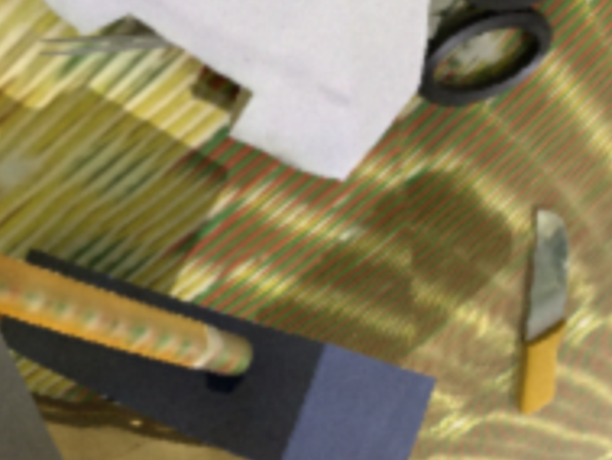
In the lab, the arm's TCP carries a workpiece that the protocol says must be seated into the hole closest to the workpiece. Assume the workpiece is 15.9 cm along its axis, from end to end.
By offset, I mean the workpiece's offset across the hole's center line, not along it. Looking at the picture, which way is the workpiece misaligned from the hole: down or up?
Up
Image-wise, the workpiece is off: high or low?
High
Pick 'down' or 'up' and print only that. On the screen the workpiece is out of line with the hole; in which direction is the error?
up
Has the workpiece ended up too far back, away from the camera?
No
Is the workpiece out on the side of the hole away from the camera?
No
